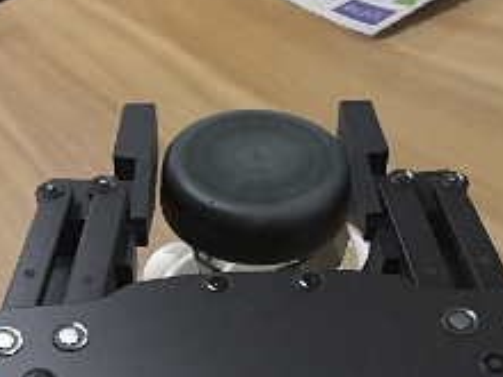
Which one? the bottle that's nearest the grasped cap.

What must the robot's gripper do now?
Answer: Tilt the grasped cap's top 18 degrees left and 6 degrees farther from the camera, pivoting on its lower end. Shift the grasped cap 0.5 mm right and 1.8 mm farther from the camera. Then slide it straight on.
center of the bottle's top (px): (265, 223)
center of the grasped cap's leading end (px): (254, 200)
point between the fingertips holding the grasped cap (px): (248, 136)
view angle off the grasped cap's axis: 48 degrees
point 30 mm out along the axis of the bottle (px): (229, 121)
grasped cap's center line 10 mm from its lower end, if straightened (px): (242, 167)
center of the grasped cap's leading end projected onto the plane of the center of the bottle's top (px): (264, 228)
